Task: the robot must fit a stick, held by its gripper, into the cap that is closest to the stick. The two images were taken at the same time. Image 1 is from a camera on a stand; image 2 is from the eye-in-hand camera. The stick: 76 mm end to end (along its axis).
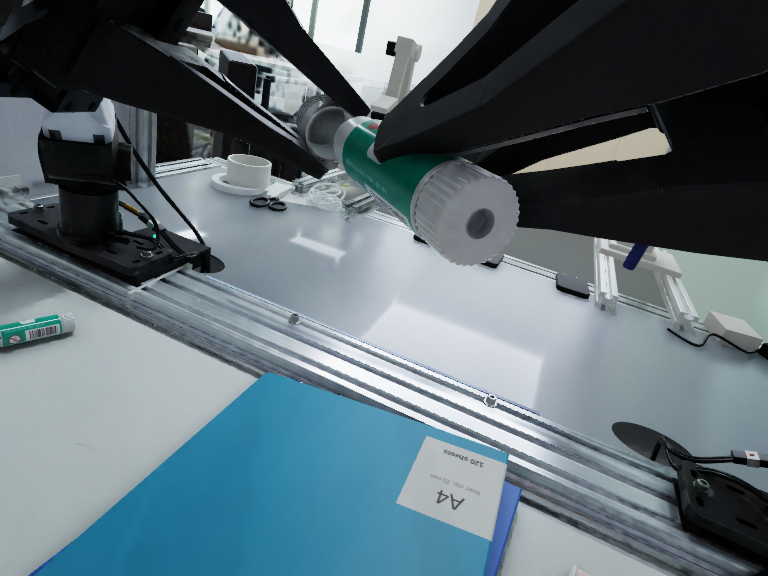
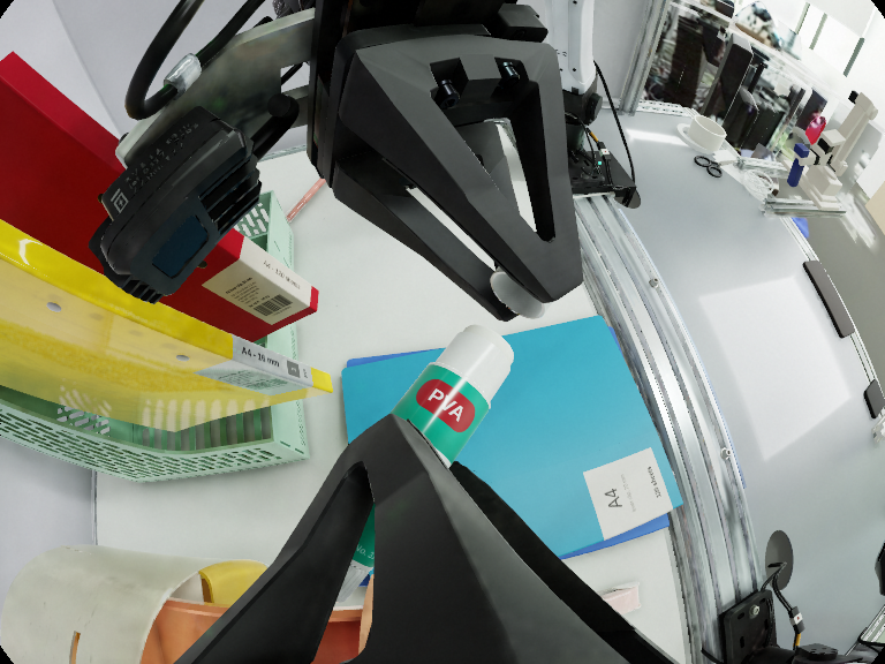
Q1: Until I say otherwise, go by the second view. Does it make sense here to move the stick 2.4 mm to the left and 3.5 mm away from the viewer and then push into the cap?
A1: No. Swing the stick's tail end 2 deg to the left and 5 deg away from the viewer, pivoting on its leading end. Then make that move, and slide it straight in.
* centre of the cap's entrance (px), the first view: (332, 134)
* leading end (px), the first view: (356, 142)
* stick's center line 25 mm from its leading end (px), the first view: (385, 161)
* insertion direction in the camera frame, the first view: [-0.30, -0.51, 0.80]
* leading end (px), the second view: (490, 343)
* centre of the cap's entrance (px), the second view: (516, 296)
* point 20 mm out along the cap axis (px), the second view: (477, 344)
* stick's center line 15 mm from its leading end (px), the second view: (459, 386)
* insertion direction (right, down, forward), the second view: [0.62, -0.72, 0.32]
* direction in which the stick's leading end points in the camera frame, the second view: [0.57, -0.71, 0.40]
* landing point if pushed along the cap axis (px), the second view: (526, 296)
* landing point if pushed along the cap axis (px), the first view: (342, 127)
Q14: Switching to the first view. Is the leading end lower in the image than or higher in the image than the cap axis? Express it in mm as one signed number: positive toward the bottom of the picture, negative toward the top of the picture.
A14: -2.1
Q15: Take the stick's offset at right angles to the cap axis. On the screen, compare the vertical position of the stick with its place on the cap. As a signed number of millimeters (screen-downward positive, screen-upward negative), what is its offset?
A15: -2.1 mm
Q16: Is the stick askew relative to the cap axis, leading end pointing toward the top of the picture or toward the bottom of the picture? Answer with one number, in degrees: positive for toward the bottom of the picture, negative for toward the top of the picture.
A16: 3
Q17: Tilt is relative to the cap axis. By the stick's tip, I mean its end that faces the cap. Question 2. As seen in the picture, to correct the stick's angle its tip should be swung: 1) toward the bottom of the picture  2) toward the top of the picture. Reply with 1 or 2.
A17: 2
